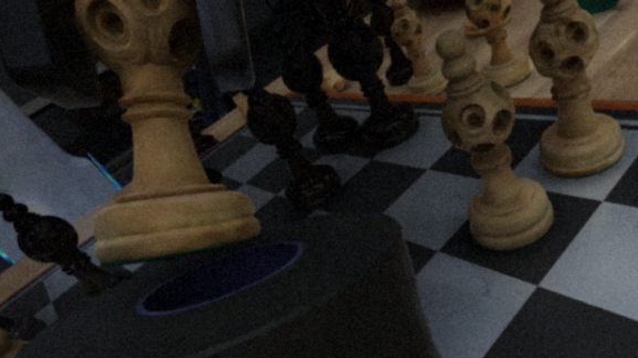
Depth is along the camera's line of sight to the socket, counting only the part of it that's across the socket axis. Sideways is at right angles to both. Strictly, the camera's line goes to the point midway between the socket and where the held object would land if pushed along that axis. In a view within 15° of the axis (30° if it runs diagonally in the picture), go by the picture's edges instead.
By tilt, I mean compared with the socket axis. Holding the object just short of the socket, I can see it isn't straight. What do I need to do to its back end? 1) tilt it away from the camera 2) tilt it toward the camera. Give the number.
2
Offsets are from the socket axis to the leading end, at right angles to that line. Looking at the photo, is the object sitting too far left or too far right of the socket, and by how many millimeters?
Too far left, 5.0 mm
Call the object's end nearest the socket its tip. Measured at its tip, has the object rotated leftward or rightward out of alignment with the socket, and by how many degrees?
Leftward, 10°
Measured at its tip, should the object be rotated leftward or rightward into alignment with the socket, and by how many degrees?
Rightward, 10°
